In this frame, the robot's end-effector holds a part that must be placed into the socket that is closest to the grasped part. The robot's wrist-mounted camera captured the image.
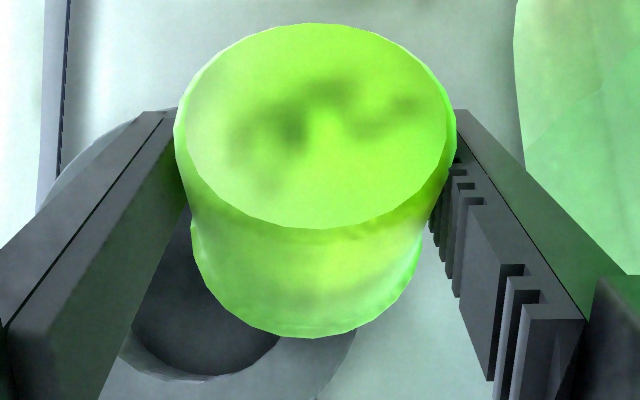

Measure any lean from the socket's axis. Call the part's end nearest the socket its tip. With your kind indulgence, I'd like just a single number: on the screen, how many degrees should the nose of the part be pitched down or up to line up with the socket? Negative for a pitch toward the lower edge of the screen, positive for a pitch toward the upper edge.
+18°
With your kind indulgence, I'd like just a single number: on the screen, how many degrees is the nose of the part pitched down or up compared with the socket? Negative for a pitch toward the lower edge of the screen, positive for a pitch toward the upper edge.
-18°
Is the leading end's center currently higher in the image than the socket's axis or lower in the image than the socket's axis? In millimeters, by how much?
higher, 5.7 mm
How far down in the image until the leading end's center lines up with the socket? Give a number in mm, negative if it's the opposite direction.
5.7
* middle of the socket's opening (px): x=192, y=269
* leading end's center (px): x=306, y=230
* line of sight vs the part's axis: 27°
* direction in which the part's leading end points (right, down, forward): [0.00, 0.50, 0.87]
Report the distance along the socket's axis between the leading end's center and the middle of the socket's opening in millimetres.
Hard to tell when looking along the axis: roughly 0 to 12 mm. A side view would help.
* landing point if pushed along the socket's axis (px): x=307, y=235
